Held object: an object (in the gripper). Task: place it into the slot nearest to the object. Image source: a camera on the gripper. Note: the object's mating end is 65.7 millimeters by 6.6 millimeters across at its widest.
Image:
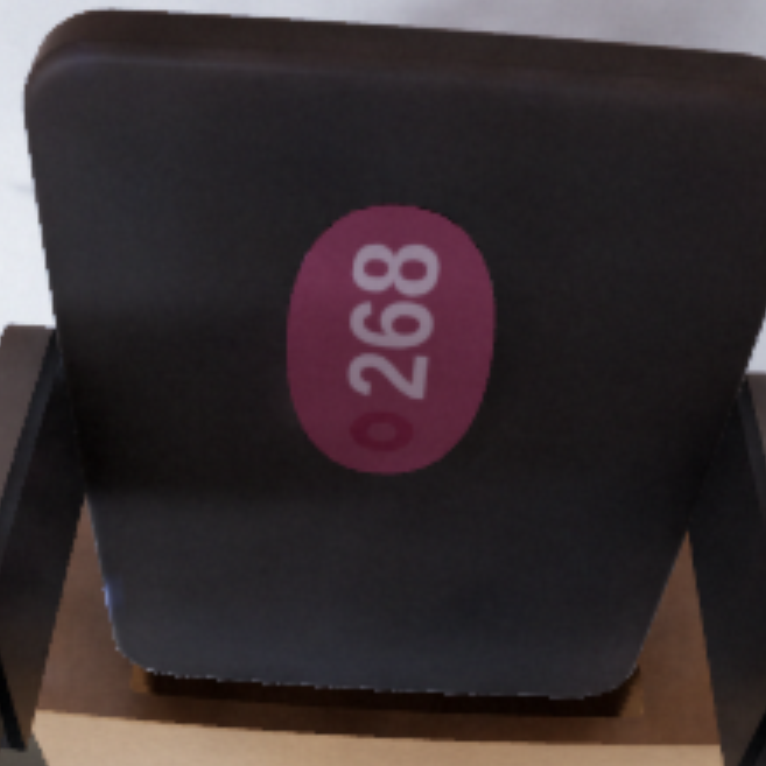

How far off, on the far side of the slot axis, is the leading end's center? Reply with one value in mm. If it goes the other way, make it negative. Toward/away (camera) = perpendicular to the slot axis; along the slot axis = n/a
0
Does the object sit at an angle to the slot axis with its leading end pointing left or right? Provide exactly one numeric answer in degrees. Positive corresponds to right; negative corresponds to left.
-0.4
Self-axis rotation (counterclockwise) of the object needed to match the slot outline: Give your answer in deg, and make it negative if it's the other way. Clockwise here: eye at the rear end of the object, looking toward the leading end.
-0.2
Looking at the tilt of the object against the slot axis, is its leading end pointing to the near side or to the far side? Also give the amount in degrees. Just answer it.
near side, 2.6°
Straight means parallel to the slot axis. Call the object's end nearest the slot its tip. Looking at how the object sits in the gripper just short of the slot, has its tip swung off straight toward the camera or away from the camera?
Its tip has swung 2.6° toward the camera.
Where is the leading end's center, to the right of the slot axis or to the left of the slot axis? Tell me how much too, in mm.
left, 2 mm
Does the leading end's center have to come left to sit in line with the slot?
no
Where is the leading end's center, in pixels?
(374, 671)
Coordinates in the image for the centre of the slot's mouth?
(388, 682)
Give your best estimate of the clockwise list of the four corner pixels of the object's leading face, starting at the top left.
(148, 634), (601, 658), (604, 700), (142, 676)
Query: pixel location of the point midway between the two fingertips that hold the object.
(395, 418)
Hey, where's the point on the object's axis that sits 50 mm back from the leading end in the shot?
(394, 432)
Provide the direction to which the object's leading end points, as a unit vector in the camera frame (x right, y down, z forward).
[-0.08, 0.74, 0.67]
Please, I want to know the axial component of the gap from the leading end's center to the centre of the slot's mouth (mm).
2 mm
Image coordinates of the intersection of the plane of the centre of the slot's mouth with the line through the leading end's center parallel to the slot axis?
(374, 678)
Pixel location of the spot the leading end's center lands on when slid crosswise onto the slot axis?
(389, 675)
